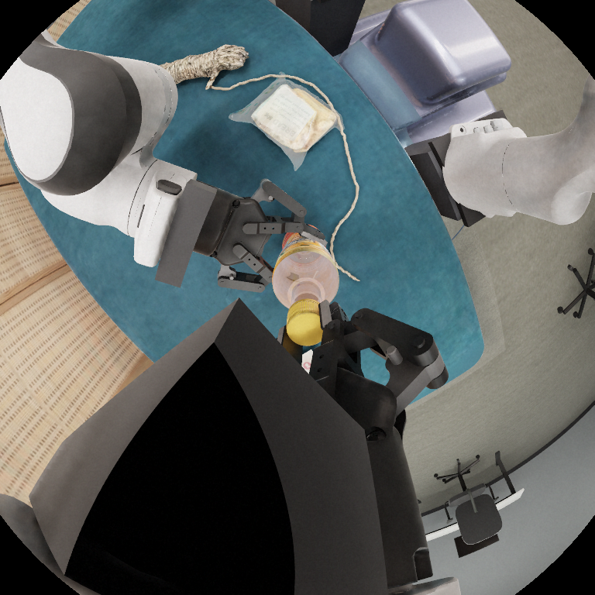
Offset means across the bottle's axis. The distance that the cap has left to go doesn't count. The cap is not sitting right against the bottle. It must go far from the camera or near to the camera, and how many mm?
Near to the camera, by 6 mm.
